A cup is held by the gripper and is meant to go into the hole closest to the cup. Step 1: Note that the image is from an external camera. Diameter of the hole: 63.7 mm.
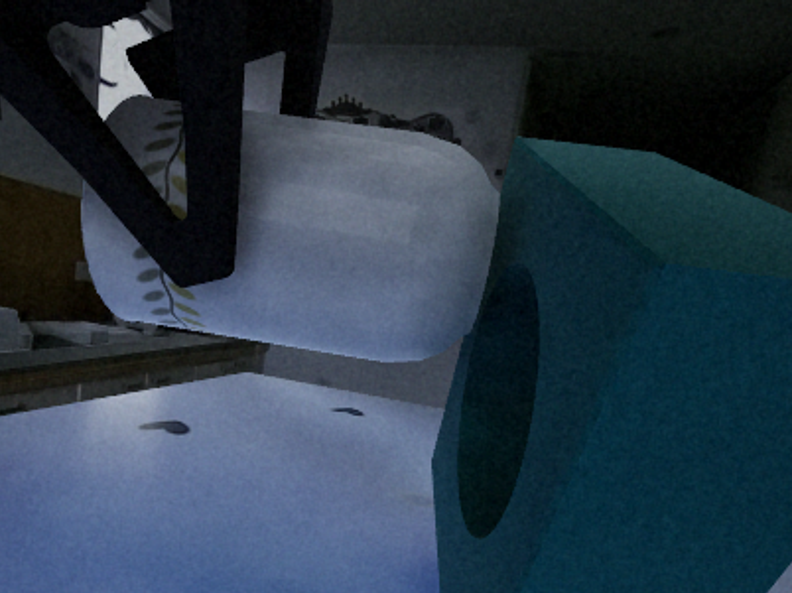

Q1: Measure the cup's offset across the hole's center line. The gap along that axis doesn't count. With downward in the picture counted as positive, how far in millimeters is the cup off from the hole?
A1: -33.0 mm
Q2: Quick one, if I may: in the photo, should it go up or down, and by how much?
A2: Down, 33.0 mm
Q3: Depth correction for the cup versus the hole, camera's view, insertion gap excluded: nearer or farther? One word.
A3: nearer
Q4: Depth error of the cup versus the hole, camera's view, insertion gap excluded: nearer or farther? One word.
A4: farther
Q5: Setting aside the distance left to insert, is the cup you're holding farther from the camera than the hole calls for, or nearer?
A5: Farther
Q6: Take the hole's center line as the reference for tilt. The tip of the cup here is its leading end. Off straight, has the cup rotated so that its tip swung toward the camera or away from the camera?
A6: Toward the camera
